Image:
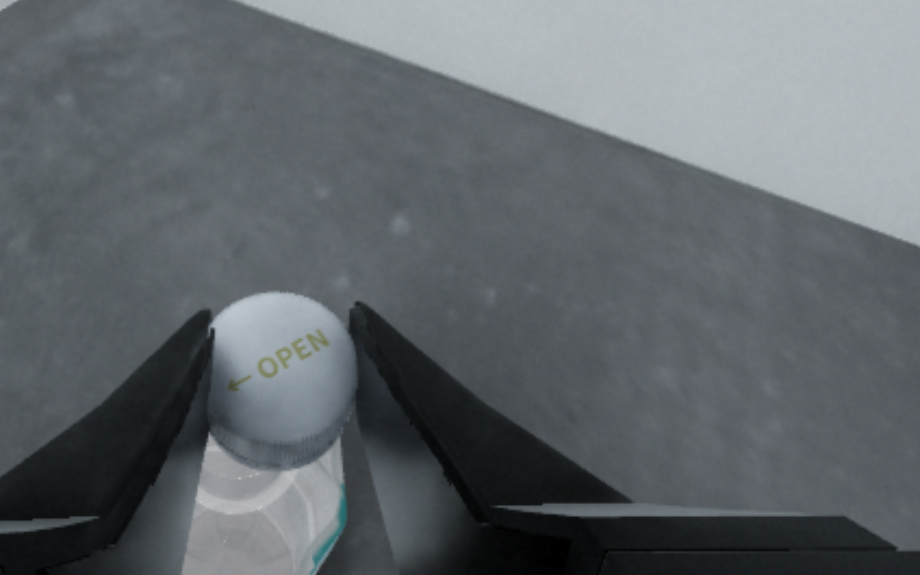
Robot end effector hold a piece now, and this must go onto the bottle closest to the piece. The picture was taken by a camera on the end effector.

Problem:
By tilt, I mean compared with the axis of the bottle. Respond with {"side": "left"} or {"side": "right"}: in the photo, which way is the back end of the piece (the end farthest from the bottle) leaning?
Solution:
{"side": "left"}

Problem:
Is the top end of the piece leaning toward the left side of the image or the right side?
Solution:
Left side

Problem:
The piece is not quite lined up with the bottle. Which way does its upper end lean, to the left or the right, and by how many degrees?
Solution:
To the left, 3°

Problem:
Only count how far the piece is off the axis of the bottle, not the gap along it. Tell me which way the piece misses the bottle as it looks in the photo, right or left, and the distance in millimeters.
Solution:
Right, 7.0 millimeters
